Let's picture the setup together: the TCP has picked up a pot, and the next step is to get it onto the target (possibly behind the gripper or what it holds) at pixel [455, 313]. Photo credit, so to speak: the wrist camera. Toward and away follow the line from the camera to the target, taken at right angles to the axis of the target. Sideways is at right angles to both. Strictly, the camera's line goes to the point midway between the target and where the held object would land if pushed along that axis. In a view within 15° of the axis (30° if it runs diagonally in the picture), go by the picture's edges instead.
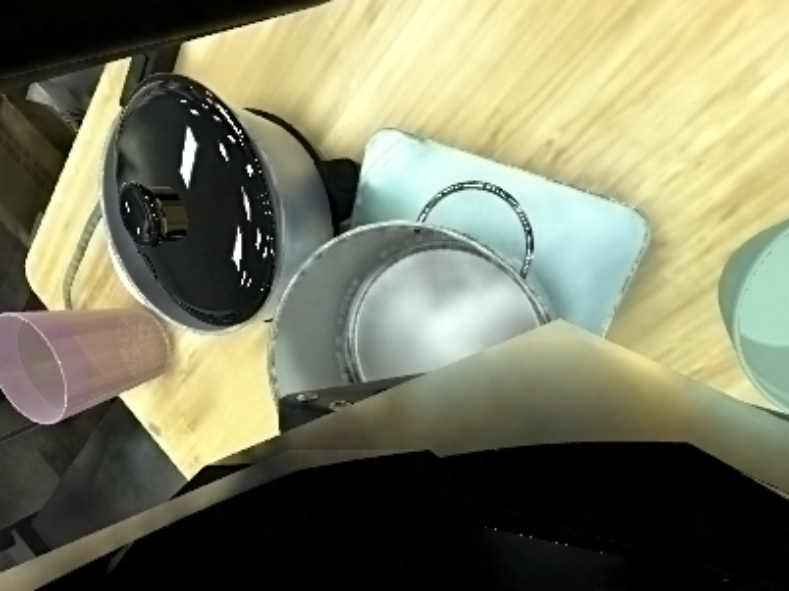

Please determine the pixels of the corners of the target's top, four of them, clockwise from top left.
[370, 120], [660, 213], [532, 486], [315, 382]
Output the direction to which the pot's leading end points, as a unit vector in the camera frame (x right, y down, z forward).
[0.25, -0.29, 0.92]
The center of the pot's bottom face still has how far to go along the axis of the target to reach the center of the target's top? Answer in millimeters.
Can't tell exactly from this far: about 13 to 38 mm. A closer look would settle it.
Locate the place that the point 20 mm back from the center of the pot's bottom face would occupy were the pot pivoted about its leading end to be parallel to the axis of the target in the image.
[429, 360]
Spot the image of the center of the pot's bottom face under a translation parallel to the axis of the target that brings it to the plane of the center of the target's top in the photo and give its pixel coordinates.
[457, 341]
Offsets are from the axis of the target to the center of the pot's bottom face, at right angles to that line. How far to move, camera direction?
7 mm toward the camera.
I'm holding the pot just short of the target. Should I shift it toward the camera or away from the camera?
I should shift it toward the camera.
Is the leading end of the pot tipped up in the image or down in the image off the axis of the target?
Up
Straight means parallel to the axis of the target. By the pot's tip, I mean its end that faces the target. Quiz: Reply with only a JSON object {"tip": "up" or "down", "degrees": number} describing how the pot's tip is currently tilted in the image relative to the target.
{"tip": "up", "degrees": 3.0}
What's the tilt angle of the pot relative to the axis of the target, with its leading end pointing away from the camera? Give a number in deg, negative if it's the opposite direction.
4.6
